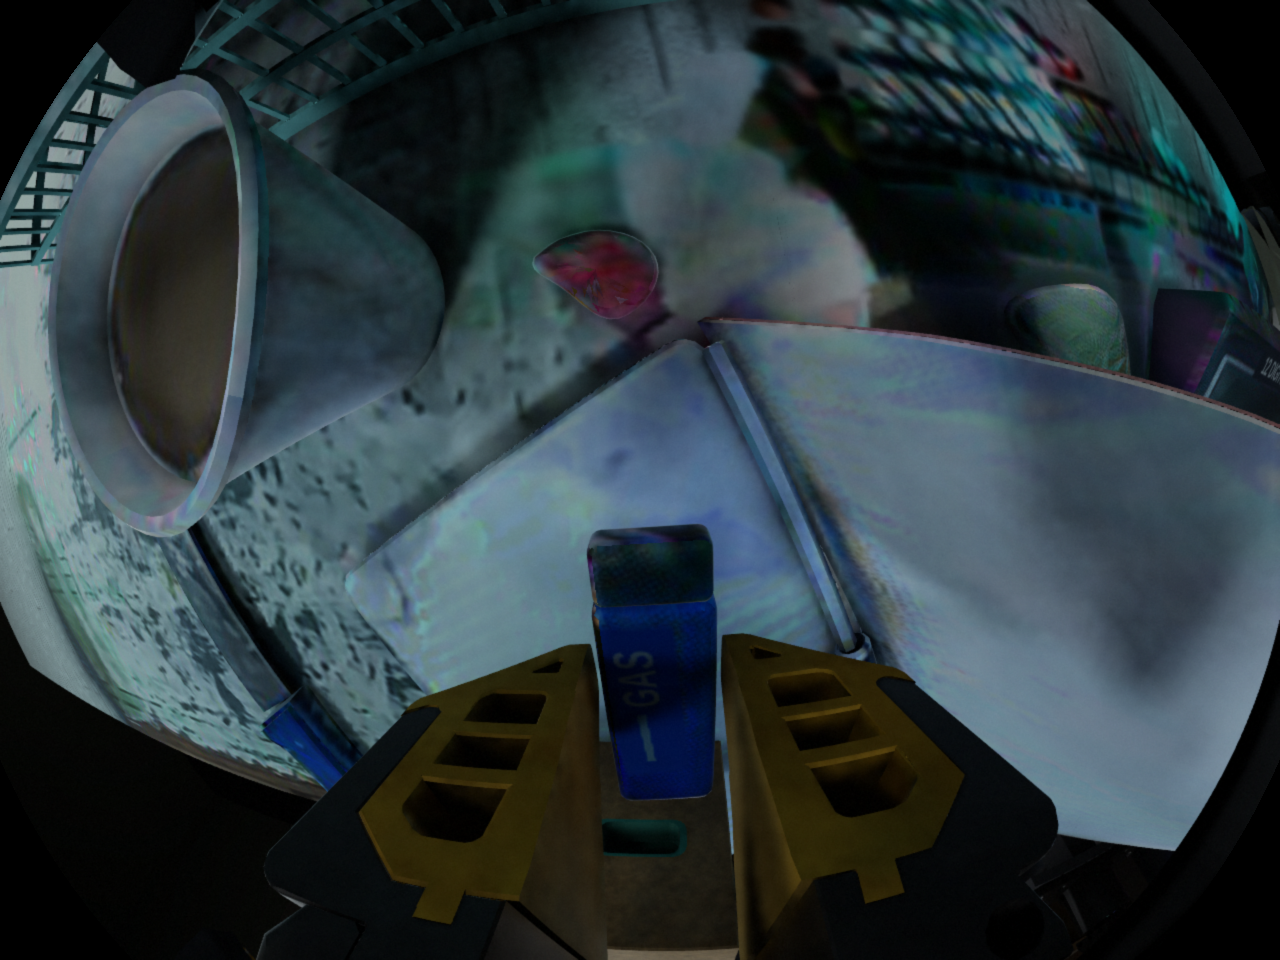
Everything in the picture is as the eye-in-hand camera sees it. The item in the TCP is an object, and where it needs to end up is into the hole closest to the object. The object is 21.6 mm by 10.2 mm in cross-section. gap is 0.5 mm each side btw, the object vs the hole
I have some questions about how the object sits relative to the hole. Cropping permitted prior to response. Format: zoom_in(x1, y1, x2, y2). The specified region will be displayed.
zoom_in(430, 490, 900, 960)
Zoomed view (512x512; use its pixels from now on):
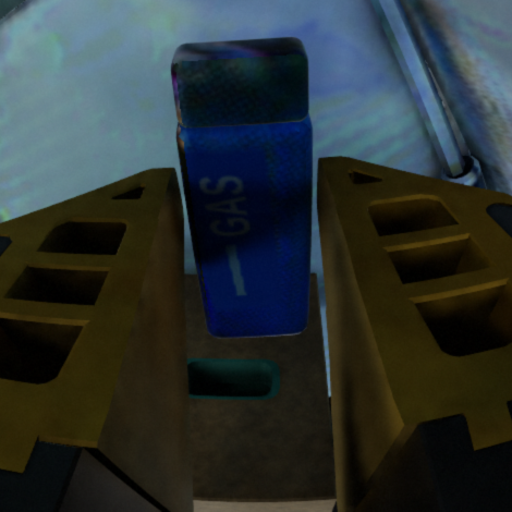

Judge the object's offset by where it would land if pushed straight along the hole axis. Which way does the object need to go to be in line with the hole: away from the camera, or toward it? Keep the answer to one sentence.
It needs to go away from the camera.

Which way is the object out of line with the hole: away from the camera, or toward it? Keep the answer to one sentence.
It is out of line toward the camera.

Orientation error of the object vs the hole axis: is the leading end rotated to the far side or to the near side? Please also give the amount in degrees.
0°

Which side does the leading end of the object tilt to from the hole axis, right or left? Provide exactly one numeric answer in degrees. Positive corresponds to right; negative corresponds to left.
1

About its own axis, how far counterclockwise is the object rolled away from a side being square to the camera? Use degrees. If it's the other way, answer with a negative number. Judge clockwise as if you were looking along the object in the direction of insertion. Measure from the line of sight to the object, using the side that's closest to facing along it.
-1
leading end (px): (257, 324)
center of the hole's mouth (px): (227, 378)
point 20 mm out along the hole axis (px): (223, 337)
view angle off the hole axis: 30°
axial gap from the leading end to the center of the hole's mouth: 27.7 mm
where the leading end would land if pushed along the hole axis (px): (258, 383)
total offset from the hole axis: 8.1 mm
